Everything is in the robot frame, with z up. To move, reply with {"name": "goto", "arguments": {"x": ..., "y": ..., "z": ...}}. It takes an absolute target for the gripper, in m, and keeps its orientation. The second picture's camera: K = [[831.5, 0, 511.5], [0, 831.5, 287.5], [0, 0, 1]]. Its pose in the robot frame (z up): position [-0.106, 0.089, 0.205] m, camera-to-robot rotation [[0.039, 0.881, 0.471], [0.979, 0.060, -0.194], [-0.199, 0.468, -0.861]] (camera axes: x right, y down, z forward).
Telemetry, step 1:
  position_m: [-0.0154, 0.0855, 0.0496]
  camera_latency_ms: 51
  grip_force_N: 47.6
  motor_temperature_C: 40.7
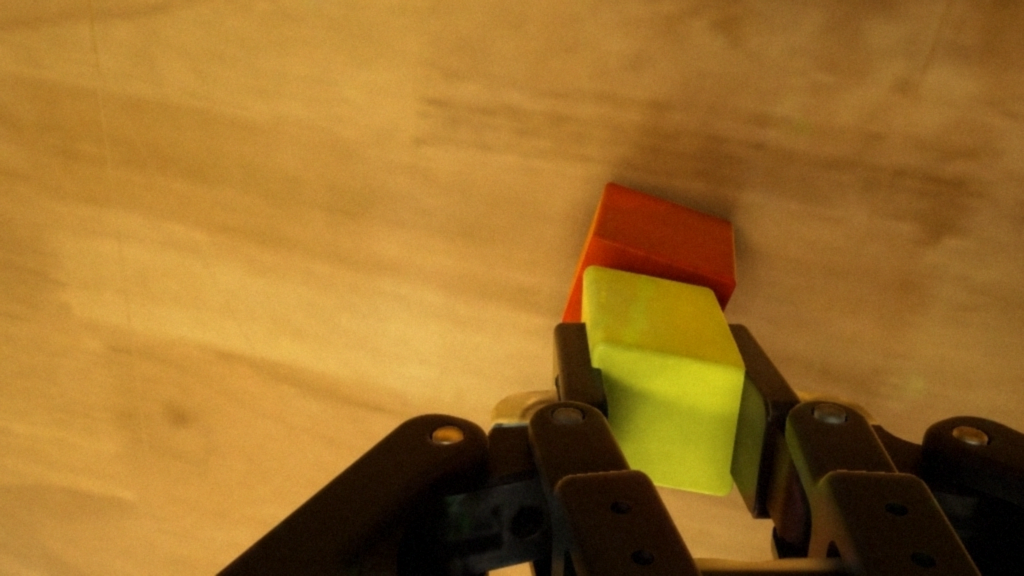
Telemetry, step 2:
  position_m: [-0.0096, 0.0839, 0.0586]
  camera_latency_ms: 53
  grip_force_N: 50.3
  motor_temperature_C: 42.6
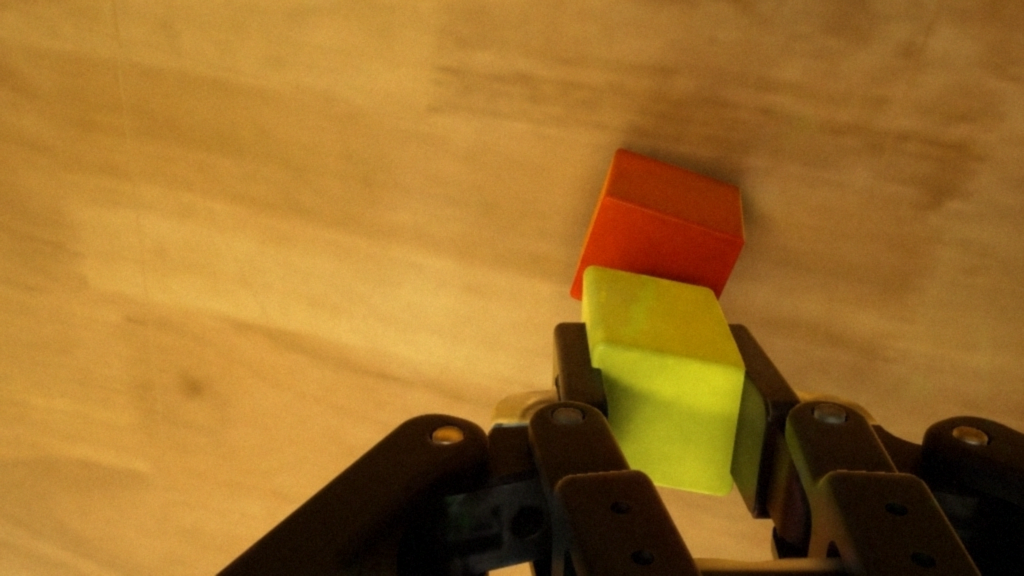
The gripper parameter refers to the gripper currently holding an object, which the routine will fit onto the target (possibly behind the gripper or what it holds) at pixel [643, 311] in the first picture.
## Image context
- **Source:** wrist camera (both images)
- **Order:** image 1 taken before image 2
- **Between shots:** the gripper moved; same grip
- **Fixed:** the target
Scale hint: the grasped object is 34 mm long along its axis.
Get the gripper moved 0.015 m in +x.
{"name": "goto", "arguments": {"x": 0.0054, "y": 0.0839, "z": 0.0586}}
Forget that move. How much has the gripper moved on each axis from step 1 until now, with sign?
[0.0058, -0.0016, 0.0090]
